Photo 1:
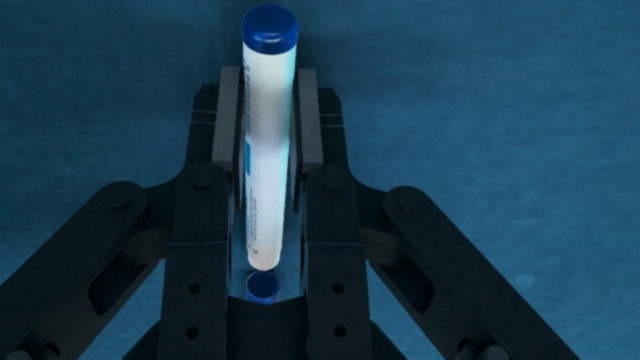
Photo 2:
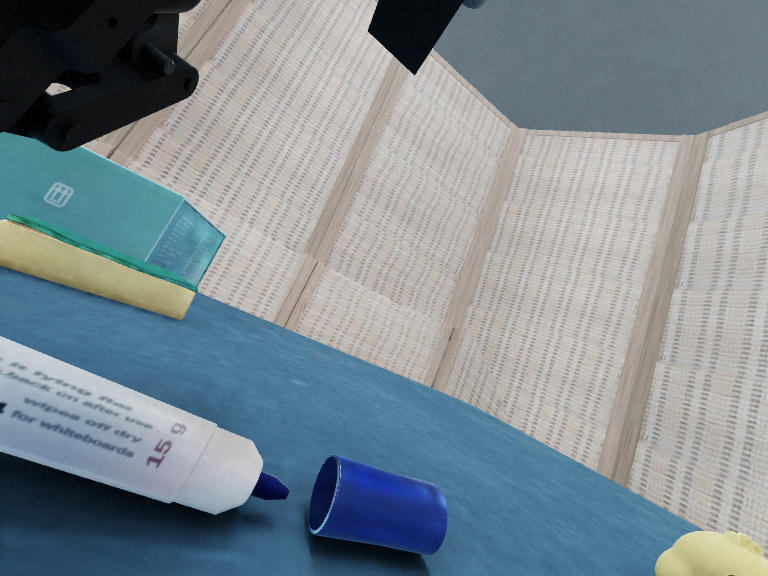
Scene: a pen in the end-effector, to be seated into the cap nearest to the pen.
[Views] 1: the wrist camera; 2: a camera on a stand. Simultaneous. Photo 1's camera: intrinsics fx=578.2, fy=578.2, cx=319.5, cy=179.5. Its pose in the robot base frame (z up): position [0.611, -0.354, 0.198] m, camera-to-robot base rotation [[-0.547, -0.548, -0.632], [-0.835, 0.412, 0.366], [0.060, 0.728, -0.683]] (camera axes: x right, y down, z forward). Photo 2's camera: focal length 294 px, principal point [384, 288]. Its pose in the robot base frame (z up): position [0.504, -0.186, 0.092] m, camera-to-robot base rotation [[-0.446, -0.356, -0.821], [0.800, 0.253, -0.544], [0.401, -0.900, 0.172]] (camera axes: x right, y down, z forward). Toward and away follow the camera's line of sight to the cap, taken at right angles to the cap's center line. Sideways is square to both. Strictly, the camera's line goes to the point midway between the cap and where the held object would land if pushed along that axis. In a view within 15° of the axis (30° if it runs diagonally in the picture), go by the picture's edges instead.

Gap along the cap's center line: 7.5 mm
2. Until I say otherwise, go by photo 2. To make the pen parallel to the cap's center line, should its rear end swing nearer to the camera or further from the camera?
Further
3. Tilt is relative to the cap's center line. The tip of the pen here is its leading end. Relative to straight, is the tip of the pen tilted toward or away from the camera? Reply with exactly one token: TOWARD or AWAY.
AWAY
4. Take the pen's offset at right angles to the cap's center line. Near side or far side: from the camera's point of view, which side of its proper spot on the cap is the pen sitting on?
Far side
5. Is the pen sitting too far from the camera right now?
Yes
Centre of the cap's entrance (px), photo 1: [262, 284]
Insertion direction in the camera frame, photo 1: [-0.09, 0.69, 0.72]
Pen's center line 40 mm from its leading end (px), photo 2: [84, 421]
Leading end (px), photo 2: [286, 494]
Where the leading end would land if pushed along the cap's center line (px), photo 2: [318, 501]
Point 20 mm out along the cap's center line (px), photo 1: [263, 257]
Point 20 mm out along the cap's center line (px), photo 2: [233, 469]
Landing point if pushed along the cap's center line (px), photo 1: [263, 279]
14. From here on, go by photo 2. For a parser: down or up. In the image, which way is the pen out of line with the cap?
down
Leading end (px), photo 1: [263, 270]
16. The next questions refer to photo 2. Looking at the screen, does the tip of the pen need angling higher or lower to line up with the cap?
Higher
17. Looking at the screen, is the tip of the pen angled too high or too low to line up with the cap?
Too low
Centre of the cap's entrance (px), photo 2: [323, 491]
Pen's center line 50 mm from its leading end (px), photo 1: [265, 203]
